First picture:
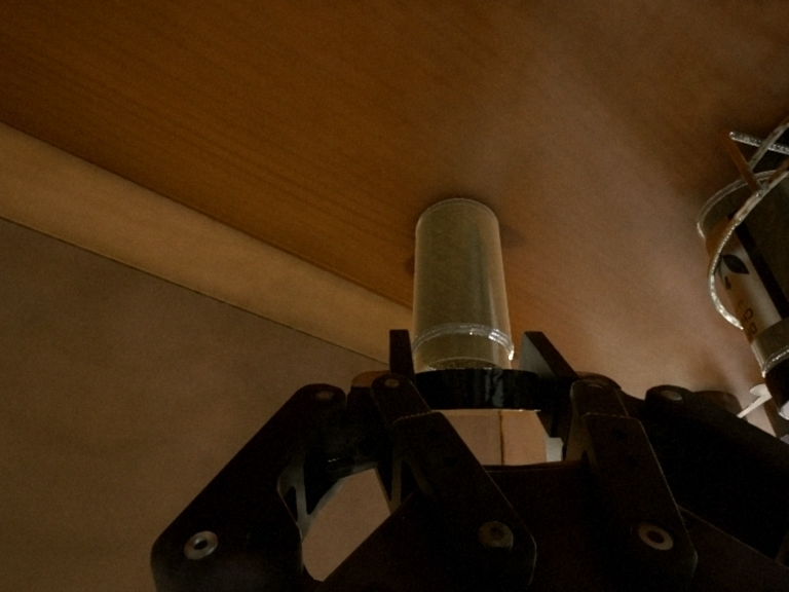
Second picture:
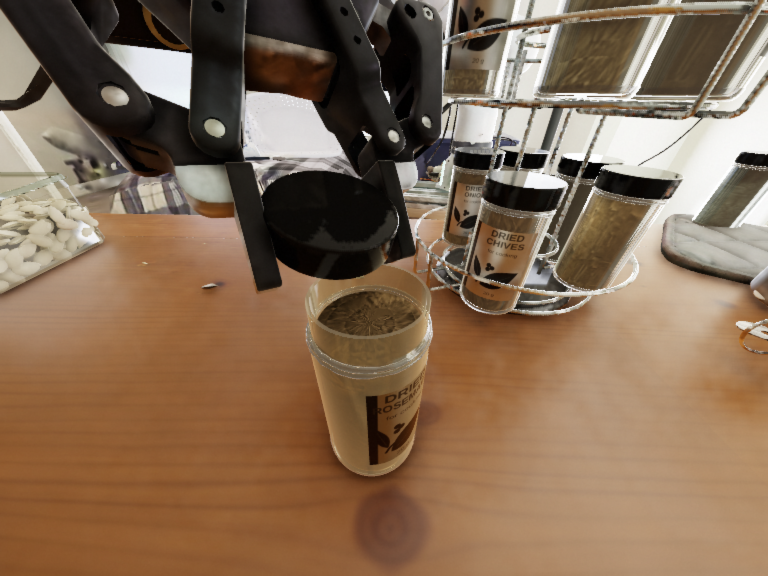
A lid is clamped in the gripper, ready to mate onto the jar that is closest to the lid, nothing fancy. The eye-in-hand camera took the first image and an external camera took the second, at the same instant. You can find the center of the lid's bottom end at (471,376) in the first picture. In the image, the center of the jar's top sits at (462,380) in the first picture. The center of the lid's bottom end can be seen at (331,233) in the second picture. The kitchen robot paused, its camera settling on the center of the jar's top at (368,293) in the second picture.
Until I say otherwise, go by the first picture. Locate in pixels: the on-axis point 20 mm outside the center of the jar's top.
(464,427)
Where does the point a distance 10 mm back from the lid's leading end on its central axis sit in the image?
(472,406)
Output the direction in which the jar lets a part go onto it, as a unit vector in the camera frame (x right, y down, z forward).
[0.06, -0.80, 0.59]
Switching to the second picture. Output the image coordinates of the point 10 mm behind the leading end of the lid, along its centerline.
(333,210)
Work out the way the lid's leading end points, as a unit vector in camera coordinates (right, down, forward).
[-0.23, 0.62, 0.75]
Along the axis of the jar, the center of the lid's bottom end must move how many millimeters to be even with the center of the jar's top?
11.2 mm
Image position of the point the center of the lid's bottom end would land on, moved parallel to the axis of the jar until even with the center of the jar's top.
(334,260)
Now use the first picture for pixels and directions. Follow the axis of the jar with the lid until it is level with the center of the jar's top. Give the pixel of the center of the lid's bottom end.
(469,349)
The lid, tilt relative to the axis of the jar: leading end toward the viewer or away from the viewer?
Toward
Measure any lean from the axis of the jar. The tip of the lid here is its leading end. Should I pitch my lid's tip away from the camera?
Yes.
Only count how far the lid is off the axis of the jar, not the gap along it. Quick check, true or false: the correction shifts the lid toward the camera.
False
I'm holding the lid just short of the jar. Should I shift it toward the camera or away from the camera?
I should shift it away from the camera.
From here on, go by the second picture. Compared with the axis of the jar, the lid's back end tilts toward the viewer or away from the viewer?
Toward
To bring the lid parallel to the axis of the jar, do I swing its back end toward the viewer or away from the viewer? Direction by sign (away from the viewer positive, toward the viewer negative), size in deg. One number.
17
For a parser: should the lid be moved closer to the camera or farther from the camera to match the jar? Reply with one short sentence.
It should be moved closer to the camera.
